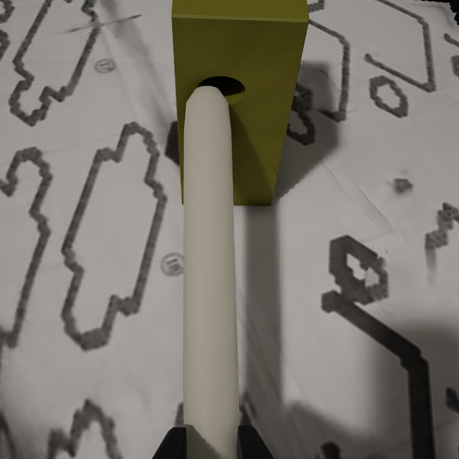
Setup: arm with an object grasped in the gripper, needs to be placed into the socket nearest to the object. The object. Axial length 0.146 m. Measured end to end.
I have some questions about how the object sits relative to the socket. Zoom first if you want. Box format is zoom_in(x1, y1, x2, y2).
zoom_in(60, 0, 300, 240)
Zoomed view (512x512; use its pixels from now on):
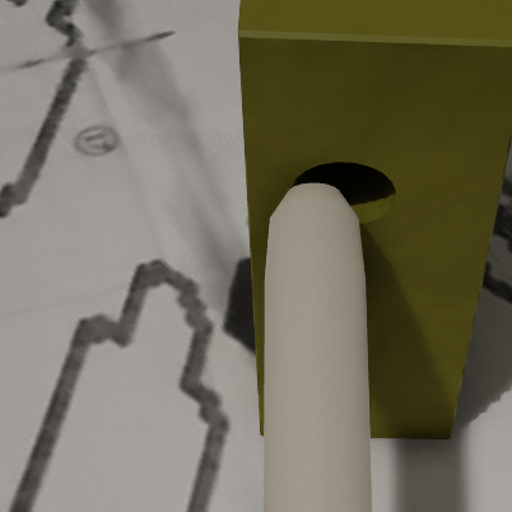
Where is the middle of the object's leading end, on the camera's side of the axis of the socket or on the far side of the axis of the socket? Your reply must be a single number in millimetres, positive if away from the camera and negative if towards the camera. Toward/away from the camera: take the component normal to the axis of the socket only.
-1.7
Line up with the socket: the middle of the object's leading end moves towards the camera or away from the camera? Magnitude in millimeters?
1.7 mm away
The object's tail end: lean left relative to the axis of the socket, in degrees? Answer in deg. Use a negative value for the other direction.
-2
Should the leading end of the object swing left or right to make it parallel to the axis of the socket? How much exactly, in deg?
2 deg right
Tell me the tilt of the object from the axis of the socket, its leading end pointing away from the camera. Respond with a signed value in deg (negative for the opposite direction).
-9
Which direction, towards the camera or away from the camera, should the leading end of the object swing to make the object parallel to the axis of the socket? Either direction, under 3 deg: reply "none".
Away
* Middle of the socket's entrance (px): (343, 194)
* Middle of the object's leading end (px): (313, 195)
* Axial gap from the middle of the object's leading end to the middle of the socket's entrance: 2.0 mm
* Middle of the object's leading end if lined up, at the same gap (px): (343, 205)
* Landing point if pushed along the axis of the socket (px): (314, 184)
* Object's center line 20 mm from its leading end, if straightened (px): (311, 316)
